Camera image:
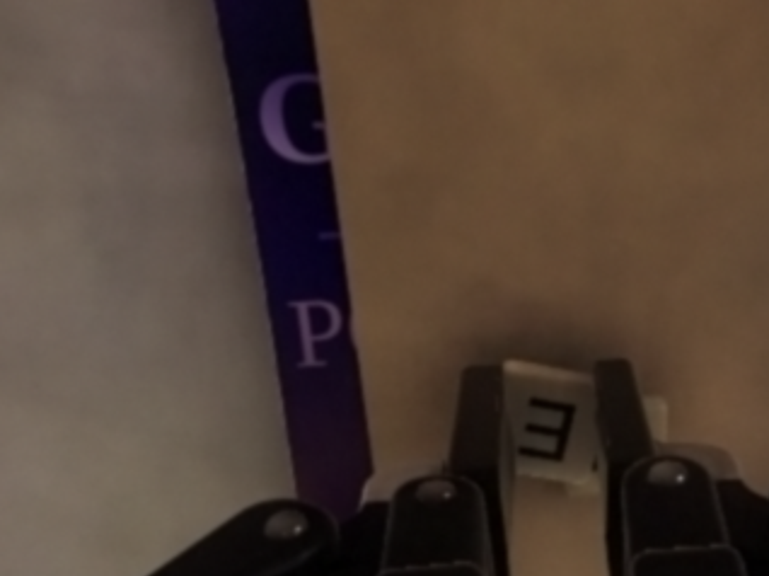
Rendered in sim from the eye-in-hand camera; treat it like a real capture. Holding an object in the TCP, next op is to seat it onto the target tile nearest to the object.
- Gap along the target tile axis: 5 mm
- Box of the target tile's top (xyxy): [563, 403, 669, 499]
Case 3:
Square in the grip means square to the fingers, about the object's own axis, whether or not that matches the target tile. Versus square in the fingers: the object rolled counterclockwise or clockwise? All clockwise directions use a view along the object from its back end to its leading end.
Clockwise
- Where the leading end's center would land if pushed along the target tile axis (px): (544, 402)
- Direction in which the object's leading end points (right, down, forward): [-0.06, -0.38, 0.92]
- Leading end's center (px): (545, 416)
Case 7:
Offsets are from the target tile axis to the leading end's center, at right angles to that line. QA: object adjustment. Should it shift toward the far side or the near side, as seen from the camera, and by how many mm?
Far side, 13 mm
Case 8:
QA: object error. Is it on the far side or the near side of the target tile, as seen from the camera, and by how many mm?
Near side, 13 mm
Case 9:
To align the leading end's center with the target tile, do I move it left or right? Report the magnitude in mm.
11 mm right
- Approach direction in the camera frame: [-0.10, -0.46, 0.88]
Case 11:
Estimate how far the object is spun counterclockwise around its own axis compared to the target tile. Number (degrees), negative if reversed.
-15
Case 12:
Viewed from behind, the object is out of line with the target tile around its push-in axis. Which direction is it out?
Clockwise
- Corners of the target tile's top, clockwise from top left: (563, 411), (669, 403), (667, 491), (566, 499)
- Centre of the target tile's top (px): (616, 452)
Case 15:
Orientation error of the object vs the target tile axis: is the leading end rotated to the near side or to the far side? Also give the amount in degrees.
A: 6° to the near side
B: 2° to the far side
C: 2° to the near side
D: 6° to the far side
D
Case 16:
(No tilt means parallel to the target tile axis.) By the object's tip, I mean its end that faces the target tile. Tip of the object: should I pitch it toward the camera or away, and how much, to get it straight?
Toward, 6°
